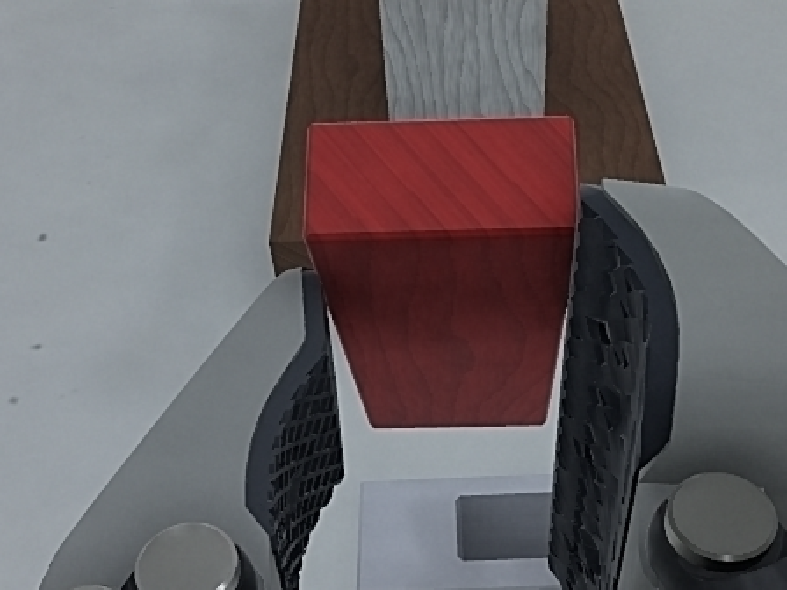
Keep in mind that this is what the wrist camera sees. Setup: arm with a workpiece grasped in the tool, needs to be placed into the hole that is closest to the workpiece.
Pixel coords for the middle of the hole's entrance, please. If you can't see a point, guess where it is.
[547, 524]
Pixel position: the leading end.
[458, 413]
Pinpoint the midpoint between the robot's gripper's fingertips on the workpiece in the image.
[446, 297]
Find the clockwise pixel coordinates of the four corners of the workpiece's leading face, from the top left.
[370, 400], [545, 396], [546, 427], [370, 431]
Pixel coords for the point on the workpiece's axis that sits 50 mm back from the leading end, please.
[446, 260]
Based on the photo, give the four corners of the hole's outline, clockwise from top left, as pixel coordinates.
[455, 495], [633, 489], [644, 554], [457, 561]
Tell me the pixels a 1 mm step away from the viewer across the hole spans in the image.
4.5
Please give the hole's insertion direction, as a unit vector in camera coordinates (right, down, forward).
[0.04, 0.67, 0.74]
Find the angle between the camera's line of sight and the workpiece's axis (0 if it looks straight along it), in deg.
21 degrees
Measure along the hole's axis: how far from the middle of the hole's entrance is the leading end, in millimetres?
28.9 mm
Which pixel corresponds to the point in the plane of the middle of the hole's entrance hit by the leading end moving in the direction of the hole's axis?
[462, 522]
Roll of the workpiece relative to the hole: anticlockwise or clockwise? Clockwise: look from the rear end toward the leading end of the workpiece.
Clockwise
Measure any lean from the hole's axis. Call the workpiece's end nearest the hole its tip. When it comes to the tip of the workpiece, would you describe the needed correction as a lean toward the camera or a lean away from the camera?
Toward
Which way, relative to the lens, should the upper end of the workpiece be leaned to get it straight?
Away from the lens
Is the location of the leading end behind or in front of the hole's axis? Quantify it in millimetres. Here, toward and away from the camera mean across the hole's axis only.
Behind, 0.3 mm
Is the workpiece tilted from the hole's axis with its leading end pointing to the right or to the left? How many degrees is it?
Left, 1 degree
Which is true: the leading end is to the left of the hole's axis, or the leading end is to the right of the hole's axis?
Left
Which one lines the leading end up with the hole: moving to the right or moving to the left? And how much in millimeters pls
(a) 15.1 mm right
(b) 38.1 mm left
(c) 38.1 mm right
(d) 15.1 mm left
a
